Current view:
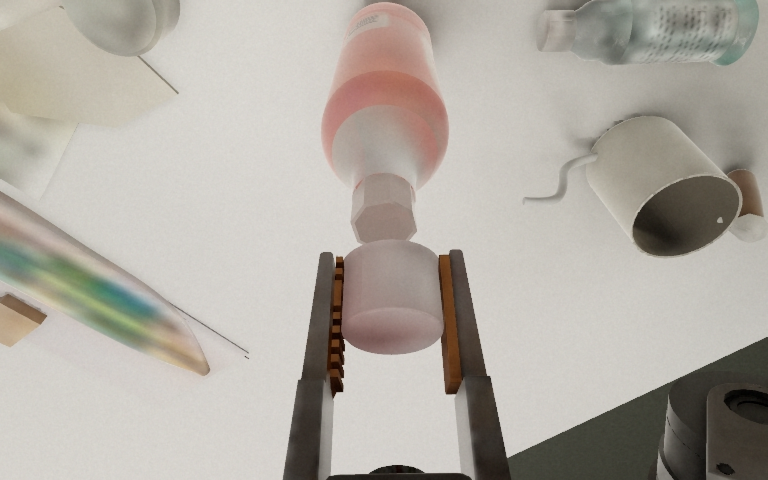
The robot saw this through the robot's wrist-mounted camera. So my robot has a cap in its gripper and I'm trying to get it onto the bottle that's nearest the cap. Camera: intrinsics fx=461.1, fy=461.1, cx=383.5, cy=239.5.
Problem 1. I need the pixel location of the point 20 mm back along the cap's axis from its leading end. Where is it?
(392, 327)
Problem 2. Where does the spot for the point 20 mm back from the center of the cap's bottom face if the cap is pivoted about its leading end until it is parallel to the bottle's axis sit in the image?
(391, 317)
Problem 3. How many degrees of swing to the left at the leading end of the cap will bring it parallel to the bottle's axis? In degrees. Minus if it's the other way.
-0.5
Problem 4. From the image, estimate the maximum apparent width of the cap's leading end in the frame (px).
100 px
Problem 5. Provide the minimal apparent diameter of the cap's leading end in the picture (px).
56 px
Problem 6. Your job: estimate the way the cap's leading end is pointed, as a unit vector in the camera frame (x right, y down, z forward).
[-0.01, -0.79, 0.61]
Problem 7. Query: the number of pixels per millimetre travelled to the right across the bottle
2.7
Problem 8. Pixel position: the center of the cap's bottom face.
(391, 270)
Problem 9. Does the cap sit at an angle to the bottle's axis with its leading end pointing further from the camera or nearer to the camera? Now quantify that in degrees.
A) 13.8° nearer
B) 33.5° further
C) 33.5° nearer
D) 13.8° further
A
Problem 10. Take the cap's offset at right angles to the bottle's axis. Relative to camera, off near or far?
Near
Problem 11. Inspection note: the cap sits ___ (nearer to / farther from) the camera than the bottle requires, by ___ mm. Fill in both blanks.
Nearer to, 2.1 mm
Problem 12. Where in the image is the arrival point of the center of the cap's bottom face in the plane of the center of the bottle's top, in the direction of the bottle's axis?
(390, 221)
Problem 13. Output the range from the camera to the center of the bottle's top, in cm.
16.8 cm
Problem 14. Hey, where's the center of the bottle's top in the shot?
(383, 226)
